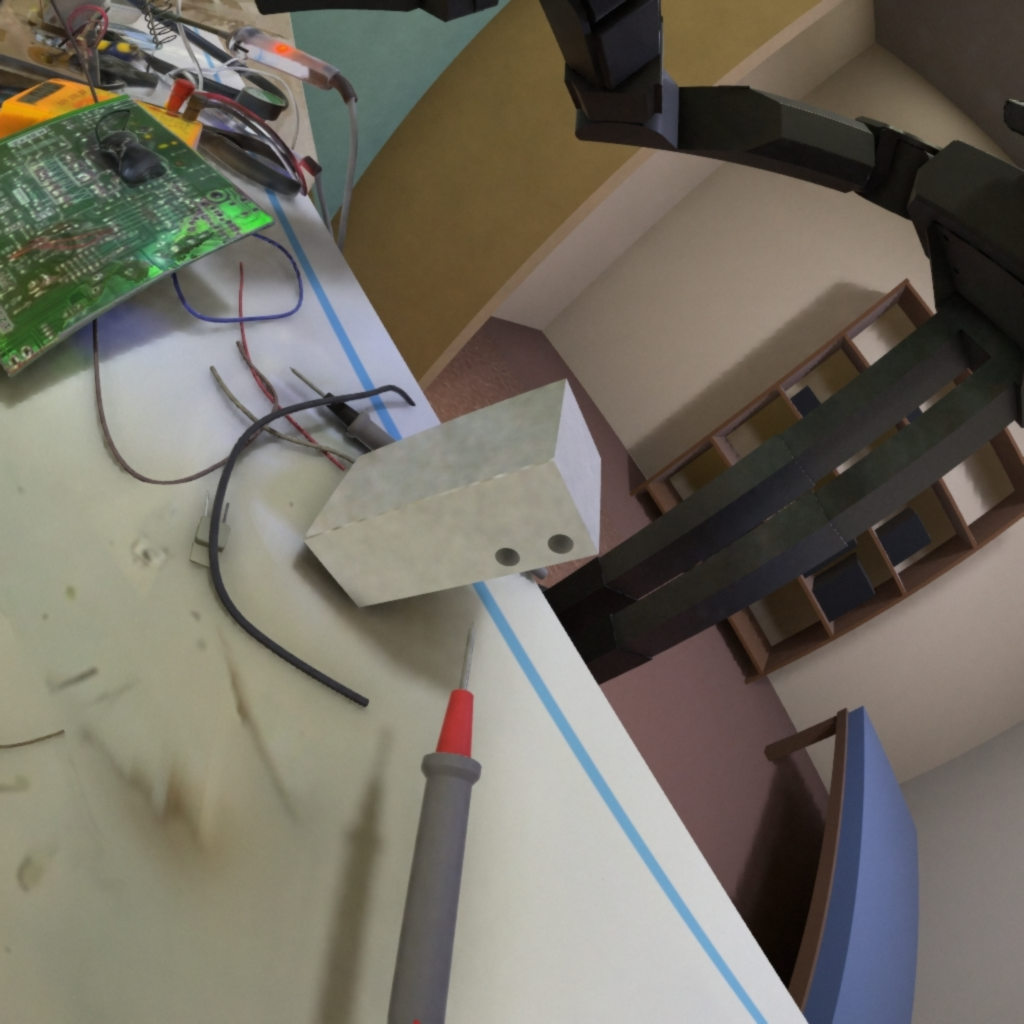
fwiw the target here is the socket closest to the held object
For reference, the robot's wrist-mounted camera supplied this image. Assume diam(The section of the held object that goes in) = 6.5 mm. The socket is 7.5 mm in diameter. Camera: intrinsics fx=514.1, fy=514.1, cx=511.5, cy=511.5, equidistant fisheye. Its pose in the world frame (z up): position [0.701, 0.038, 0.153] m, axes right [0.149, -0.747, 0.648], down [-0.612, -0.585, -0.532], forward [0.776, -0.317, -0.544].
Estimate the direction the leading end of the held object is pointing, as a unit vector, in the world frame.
[0.99, 0.11, 0.03]
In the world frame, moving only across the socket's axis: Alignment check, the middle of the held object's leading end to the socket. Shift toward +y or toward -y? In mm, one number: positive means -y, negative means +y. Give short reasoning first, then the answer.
Move to the right ≈ 5.0 mm, along [0.00, -0.87, 0.50]
Move away from the viewer ≈ -2.2 mm, along [0.00, -0.50, -0.87]
y: 5.0 × -0.87 + -2.2 × -0.5 = -3.2 mm
Answer: 3.2
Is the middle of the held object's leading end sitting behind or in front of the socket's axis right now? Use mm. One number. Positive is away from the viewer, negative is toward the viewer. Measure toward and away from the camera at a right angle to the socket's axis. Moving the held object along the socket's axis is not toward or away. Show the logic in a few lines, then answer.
Leading end at (473, 620), socket at (507, 557)
Gap along the axis ≈ 24.6 mm
Pushed straight in, it lands at (490, 558)
Its miss has a component of 5.2 px away from the viewer
Scale that way ≈ 2.38 px/mm
Offset = 5.2 / 2.38 = 2.2 mm
Answer: 2.2
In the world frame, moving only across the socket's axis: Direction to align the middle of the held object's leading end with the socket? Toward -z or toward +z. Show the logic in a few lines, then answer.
Move to the right ≈ 5.0 mm, along [0.00, -0.87, 0.50]
Move away from the viewer ≈ -2.2 mm, along [0.00, -0.50, -0.87]
z: 5.0 × 0.5 + -2.2 × -0.87 = 4.4 mm
Answer: +z
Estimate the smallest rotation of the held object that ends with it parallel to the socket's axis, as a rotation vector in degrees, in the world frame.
[0, 2, -6]
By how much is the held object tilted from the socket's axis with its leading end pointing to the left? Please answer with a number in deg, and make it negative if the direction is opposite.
5
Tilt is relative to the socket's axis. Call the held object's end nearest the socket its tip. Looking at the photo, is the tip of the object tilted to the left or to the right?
To the left.
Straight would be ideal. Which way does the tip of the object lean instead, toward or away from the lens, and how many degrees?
Toward the lens, 5°
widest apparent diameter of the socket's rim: 25 px
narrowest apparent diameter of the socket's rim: 18 px
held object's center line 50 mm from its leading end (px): (445, 803)
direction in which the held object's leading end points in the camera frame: [0.09, -0.69, 0.72]
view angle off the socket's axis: 44°
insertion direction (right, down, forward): [0.15, -0.61, 0.78]
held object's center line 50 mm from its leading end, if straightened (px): (427, 794)
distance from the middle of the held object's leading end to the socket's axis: 5.4 mm
